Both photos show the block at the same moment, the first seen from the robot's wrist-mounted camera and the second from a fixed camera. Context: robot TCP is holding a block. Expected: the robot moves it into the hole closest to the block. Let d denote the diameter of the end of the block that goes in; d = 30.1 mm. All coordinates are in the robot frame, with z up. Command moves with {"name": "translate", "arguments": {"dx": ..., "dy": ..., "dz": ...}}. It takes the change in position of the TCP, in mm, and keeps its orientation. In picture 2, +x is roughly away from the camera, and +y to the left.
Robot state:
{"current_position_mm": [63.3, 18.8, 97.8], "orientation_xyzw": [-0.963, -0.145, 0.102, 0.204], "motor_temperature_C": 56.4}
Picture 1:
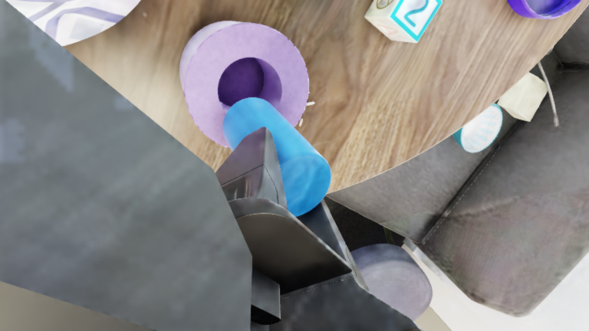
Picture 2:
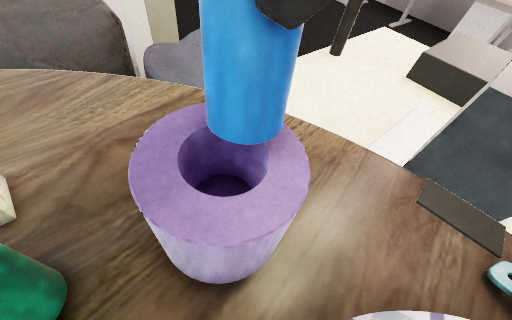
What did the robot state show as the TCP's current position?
[63.3, 18.8, 97.8]
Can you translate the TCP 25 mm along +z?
{"name": "translate", "arguments": {"dx": 0.0, "dy": 0.0, "dz": 25.0}}
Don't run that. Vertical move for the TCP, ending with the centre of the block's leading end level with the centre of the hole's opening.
{"name": "translate", "arguments": {"dx": 0.0, "dy": 0.0, "dz": -4.4}}
